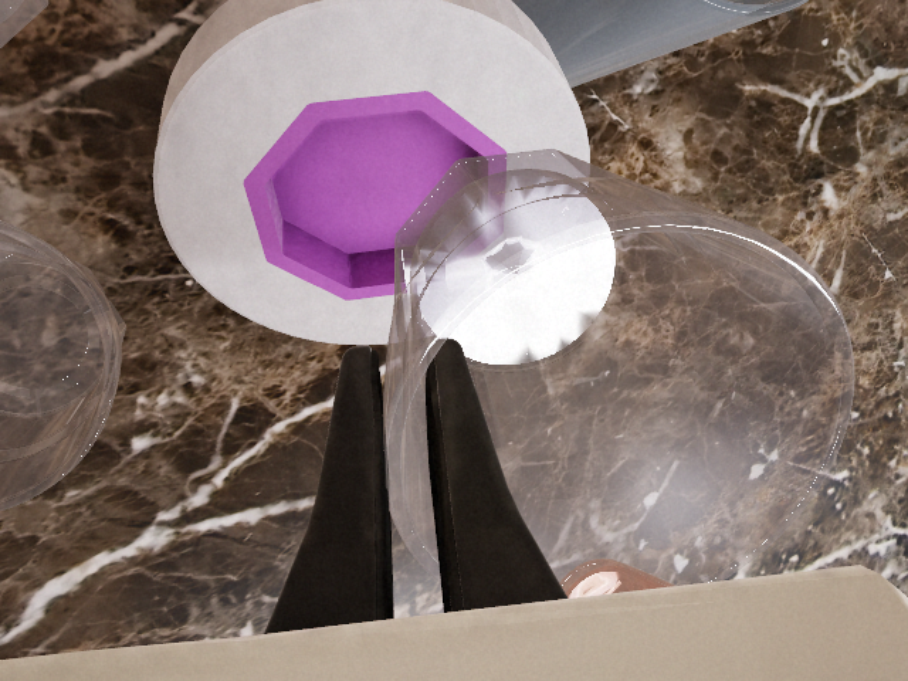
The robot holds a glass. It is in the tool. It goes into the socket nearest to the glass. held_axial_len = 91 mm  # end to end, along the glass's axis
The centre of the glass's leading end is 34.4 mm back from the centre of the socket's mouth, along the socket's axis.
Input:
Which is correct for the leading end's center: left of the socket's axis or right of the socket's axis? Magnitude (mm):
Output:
Right, 33.2 mm
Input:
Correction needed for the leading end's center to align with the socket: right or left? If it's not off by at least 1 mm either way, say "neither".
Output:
Left
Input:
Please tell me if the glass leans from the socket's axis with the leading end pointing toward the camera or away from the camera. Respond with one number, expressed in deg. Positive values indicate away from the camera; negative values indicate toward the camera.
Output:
+23
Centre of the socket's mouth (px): (382, 208)
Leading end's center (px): (509, 263)
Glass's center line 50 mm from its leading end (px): (559, 343)
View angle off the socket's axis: 40°
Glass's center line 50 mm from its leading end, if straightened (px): (553, 409)
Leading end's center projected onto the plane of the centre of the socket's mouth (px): (486, 186)
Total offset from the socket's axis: 33.2 mm
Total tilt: 23°
